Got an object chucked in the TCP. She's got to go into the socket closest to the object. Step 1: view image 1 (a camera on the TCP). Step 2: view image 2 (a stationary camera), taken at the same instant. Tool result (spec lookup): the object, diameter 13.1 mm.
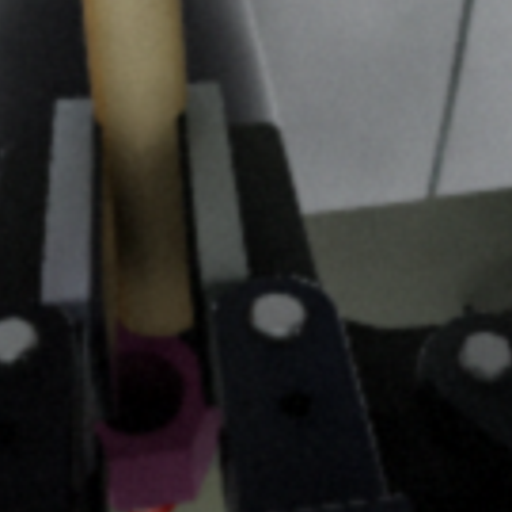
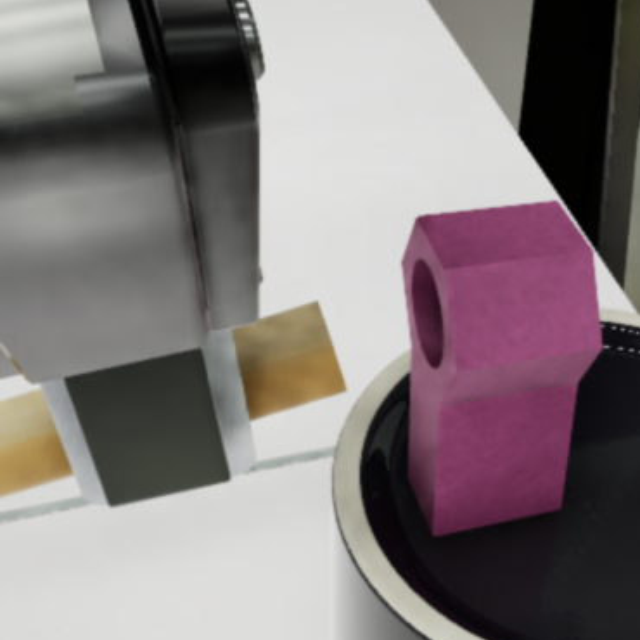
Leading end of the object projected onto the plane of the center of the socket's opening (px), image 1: (164, 347)
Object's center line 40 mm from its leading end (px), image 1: (136, 61)
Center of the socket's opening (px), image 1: (136, 391)
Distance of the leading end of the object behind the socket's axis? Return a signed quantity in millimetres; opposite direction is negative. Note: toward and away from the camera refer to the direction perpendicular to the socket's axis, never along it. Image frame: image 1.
7
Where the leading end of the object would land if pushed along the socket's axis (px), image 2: (414, 333)
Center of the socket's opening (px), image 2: (427, 313)
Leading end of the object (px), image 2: (332, 346)
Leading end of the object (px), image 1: (159, 306)
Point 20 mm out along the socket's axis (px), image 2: (274, 335)
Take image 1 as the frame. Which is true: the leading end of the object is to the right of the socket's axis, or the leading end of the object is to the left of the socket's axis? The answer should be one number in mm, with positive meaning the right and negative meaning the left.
5
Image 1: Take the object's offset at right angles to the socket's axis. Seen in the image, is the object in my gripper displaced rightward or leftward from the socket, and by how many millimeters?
Rightward, 5 mm
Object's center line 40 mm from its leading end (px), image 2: (24, 442)
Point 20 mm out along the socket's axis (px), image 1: (123, 318)
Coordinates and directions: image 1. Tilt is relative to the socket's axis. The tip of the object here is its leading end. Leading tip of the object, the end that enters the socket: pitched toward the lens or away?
Toward the lens
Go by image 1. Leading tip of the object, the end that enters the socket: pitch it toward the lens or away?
Away
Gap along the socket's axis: 11 mm
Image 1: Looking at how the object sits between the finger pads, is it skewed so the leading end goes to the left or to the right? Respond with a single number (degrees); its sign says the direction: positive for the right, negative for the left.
0
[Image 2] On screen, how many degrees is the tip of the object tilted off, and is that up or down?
9°, up
